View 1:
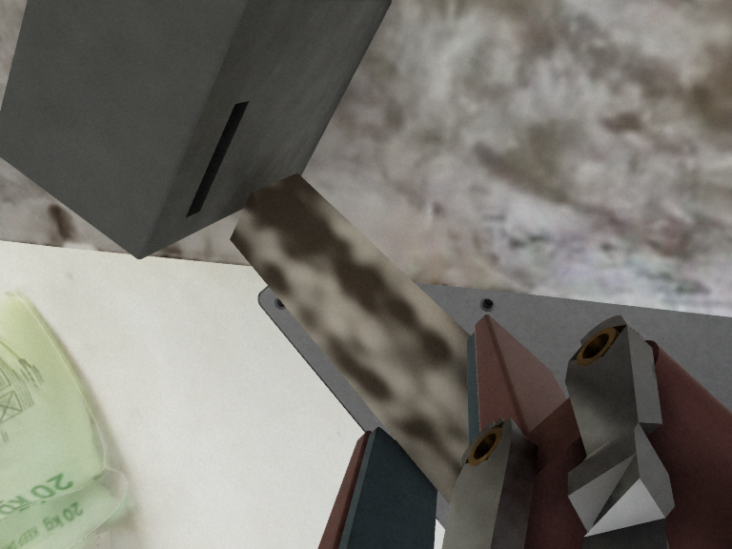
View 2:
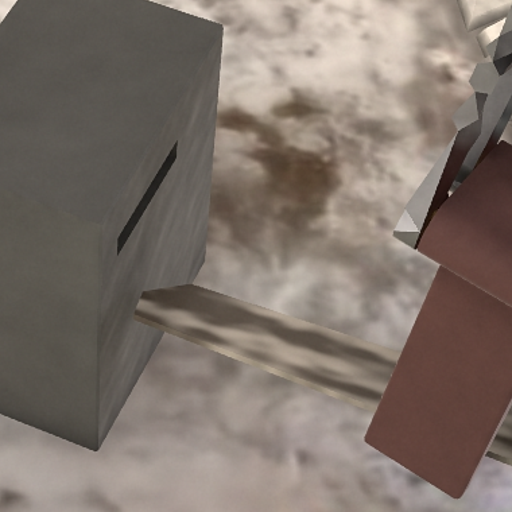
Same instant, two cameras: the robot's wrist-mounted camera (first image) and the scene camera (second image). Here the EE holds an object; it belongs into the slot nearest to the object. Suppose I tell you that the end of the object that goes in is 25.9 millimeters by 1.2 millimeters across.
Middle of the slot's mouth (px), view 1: (216, 161)
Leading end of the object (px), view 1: (251, 193)
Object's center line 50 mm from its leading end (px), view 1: (385, 336)
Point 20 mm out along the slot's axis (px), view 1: (287, 212)
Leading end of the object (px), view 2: (142, 294)
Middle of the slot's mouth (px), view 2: (147, 197)
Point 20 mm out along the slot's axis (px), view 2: (236, 228)
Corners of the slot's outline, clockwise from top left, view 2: (177, 139), (176, 157), (117, 256), (117, 238)
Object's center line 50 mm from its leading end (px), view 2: (354, 369)
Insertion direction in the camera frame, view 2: [-0.91, -0.32, 0.27]
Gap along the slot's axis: 4.3 mm
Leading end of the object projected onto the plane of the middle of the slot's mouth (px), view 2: (124, 287)
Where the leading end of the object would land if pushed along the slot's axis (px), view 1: (238, 183)

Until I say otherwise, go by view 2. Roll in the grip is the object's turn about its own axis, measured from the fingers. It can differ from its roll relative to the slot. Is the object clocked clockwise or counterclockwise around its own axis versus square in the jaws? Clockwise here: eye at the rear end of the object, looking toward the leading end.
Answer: Clockwise

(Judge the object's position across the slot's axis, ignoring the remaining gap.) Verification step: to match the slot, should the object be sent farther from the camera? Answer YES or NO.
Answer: NO

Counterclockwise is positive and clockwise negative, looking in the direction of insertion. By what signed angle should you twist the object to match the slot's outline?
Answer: +28.4°

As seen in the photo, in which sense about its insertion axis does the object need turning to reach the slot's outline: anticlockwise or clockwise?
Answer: anticlockwise

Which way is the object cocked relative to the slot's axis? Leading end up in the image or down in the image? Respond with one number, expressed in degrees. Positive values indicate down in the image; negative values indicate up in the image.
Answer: 1.0

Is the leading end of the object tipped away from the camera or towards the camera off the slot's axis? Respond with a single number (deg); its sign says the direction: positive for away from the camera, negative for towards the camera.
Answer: 11.9

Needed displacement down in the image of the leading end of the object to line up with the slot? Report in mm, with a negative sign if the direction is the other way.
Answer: -19.6

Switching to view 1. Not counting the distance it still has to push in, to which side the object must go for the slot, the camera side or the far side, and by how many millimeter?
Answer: To the camera side, 20.8 mm.

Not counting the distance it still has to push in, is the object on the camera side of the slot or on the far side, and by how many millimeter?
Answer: On the far side, 20.8 mm.
